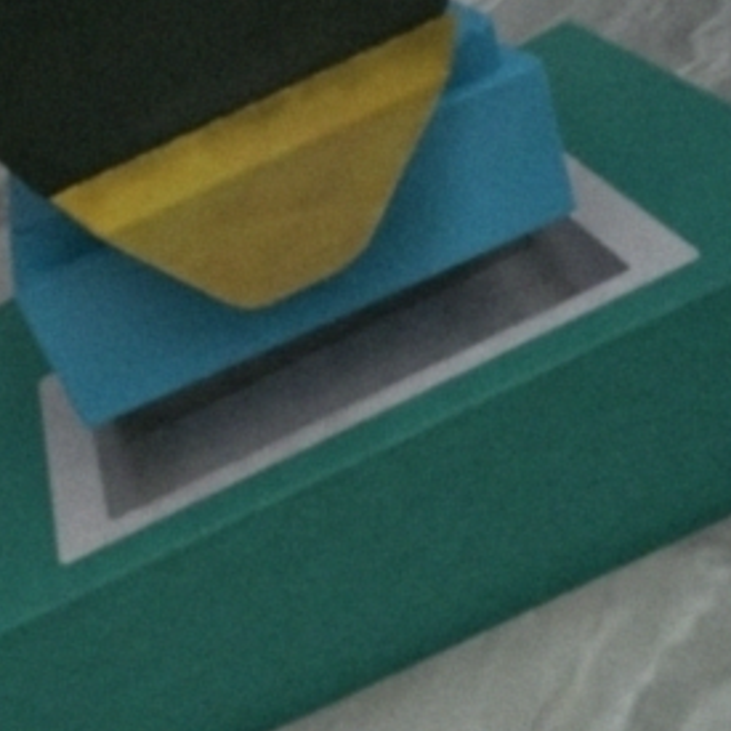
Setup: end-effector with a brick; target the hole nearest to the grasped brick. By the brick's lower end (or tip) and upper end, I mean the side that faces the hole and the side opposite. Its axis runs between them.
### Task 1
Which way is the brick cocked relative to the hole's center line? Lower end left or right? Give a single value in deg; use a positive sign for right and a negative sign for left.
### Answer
-3
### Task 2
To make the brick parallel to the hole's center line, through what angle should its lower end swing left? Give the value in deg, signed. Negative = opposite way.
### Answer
-3
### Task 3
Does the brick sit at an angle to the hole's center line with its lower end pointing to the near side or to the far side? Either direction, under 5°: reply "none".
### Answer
none
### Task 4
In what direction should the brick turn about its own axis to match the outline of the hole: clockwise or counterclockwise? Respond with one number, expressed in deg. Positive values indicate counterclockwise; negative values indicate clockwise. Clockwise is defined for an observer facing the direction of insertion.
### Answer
-1
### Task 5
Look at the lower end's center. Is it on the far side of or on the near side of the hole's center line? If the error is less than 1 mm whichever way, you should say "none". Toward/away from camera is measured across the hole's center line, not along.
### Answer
Far side
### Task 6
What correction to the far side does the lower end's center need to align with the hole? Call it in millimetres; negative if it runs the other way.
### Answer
-6
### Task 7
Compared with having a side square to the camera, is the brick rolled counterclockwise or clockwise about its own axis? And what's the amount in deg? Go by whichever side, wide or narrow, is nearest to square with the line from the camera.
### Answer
Counterclockwise, 6°
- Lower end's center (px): [298, 271]
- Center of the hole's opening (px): [325, 326]
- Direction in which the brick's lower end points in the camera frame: [0.36, 0.80, 0.48]
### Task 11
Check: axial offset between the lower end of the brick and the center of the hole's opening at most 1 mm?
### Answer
No
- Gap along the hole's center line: 6 mm
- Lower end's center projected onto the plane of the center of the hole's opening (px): [313, 304]
